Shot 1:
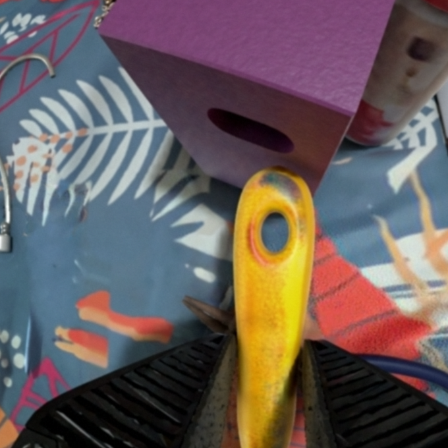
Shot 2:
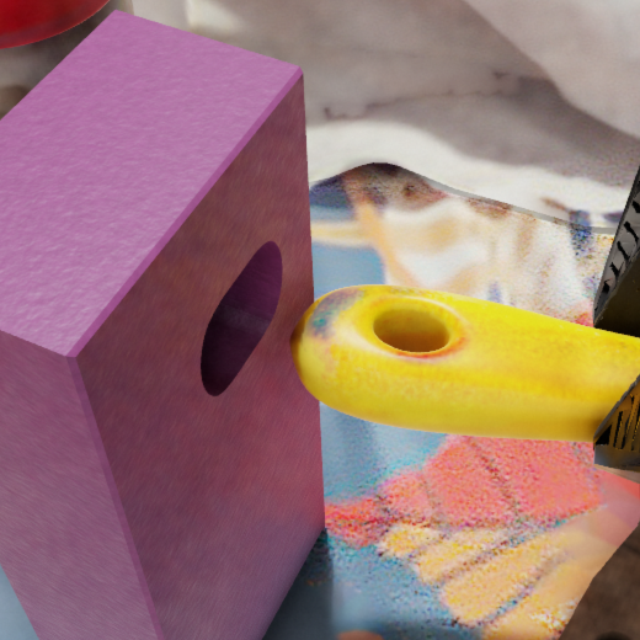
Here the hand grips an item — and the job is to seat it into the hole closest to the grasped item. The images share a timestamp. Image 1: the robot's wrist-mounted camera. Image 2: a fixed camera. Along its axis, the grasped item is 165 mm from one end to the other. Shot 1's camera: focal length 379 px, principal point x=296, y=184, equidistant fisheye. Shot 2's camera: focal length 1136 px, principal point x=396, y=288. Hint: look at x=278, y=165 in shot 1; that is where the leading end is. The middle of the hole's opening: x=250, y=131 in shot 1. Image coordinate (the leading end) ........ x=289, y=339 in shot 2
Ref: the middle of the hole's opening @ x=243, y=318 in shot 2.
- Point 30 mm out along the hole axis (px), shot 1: x=195, y=261
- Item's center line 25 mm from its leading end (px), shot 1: x=272, y=269
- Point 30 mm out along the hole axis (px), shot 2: x=465, y=402
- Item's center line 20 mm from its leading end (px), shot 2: x=434, y=361
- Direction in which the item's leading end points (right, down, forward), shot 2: [-0.99, -0.15, -0.01]
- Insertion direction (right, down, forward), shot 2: [-0.91, -0.32, 0.25]
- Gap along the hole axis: 2 mm
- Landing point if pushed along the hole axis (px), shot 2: x=276, y=334
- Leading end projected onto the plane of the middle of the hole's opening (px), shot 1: x=281, y=158

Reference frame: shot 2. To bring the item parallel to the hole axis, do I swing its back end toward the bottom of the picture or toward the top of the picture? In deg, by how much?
Down, 12°

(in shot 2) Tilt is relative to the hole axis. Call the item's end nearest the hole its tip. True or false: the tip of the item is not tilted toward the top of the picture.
True

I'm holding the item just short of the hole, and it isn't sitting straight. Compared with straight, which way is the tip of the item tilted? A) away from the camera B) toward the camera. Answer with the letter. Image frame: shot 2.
B

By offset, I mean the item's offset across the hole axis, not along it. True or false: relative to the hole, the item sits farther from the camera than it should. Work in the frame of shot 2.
True

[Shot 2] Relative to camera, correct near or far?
Near
